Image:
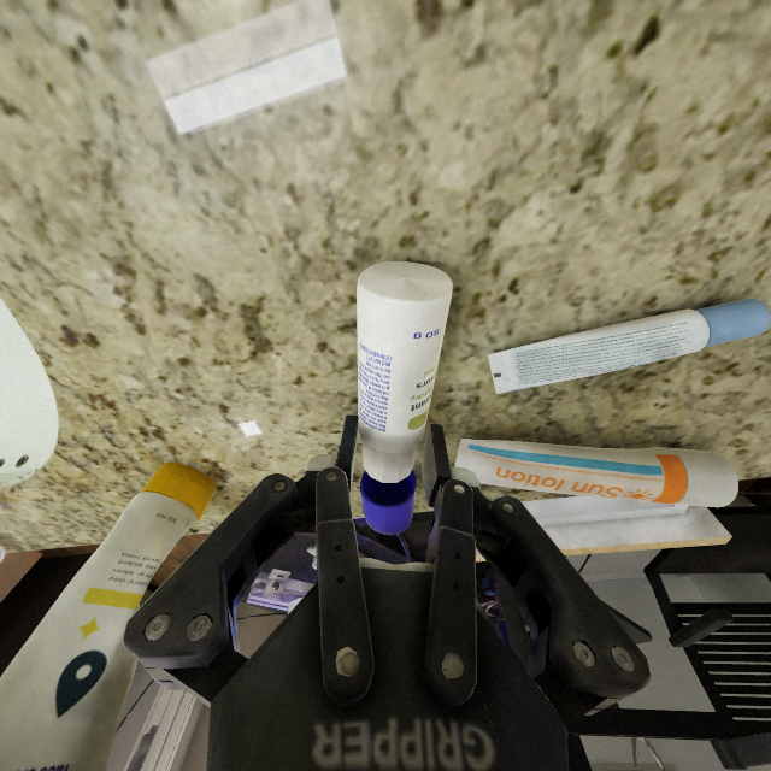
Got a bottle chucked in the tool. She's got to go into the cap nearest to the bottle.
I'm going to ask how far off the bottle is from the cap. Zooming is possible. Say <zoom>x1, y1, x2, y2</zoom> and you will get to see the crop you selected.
<zoom>240, 260, 580, 600</zoom>
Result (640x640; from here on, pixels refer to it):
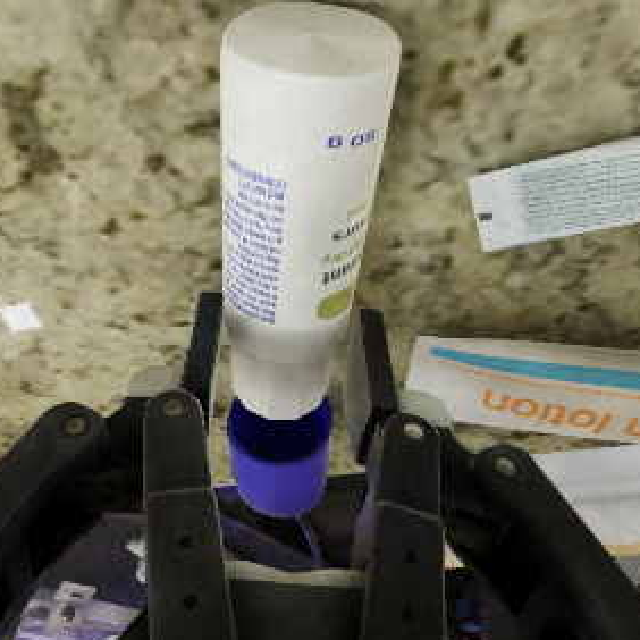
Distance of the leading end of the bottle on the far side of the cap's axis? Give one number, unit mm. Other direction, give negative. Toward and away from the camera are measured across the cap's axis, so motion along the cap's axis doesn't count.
3
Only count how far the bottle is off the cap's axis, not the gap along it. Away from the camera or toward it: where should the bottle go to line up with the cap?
Toward it
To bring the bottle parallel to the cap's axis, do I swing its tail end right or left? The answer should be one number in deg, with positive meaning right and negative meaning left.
-4
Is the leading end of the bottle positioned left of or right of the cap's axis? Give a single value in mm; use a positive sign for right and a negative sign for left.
0
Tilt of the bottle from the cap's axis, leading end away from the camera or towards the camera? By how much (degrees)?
away, 6°
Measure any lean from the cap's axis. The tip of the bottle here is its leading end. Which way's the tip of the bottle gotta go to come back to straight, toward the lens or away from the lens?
Toward
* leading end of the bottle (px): [279, 376]
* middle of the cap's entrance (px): [280, 417]
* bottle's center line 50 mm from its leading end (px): [290, 272]
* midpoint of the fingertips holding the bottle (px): [285, 324]
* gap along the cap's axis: 18 mm
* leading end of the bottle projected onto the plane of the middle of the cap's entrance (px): [280, 409]
